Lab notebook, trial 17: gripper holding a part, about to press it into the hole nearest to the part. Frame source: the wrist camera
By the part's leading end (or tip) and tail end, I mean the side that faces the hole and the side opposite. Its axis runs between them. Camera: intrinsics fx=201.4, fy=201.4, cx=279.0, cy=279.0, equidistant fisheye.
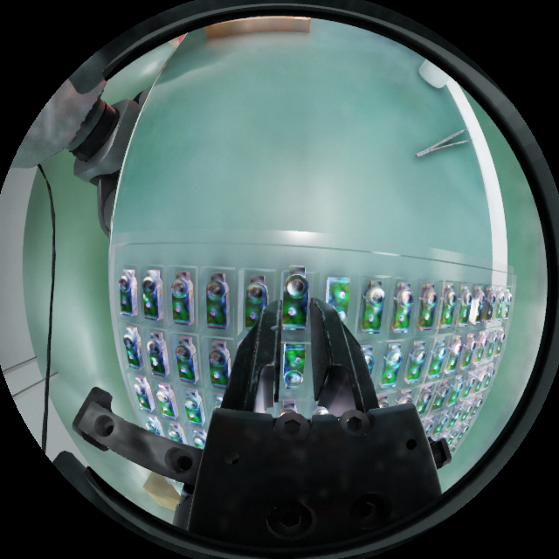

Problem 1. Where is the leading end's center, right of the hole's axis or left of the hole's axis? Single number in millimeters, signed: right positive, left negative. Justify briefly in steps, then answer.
Leading end at [295, 296], hole at [298, 306]
Gap along the axis ≈ 4.7 mm
Pushed straight in, it lands at [294, 294]
Its miss has a component of 4.1 px left
Scale that way ≈ 1.77 px/mm
Offset = 4.1 / 1.77 = 2.3 mm
=> -2.3

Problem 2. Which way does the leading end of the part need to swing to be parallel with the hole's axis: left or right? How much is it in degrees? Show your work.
Leading end at [295, 296]
10 mm back along its center line: [296, 300]
If it were straight, that would be at [296, 299]
The difference has a component of 0.5 px left
At about 2.04 px/mm, that's 0.5 / 2.04 = 0.2 mm
Its tail end leans asin(0.2 / 10) = 1° that way, so its leading end points right
=> 1° left

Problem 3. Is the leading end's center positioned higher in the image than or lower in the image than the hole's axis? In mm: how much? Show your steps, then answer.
Leading end at [295, 296], hole at [298, 306]
Gap along the axis ≈ 4.7 mm
Pushed straight in, it lands at [294, 294]
Its miss has a component of 11.8 px up in the image
Scale that way ≈ 1.75 px/mm
Offset = 11.8 / 1.75 = 6.7 mm
=> 6.7 mm higher

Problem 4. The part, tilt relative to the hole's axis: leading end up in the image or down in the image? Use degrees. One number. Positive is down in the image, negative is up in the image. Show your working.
Leading end at [295, 296]
10 mm back along its center line: [296, 300]
If it were straight, that would be at [296, 299]
The difference has a component of 1.6 px down in the image
At about 2.02 px/mm, that's 1.6 / 2.02 = 0.8 mm
Its tail end leans asin(0.8 / 10) = 5° that way, so its leading end points up in the image
=> -5

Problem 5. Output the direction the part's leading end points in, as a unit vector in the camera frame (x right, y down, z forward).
[0.02, -0.15, 0.99]
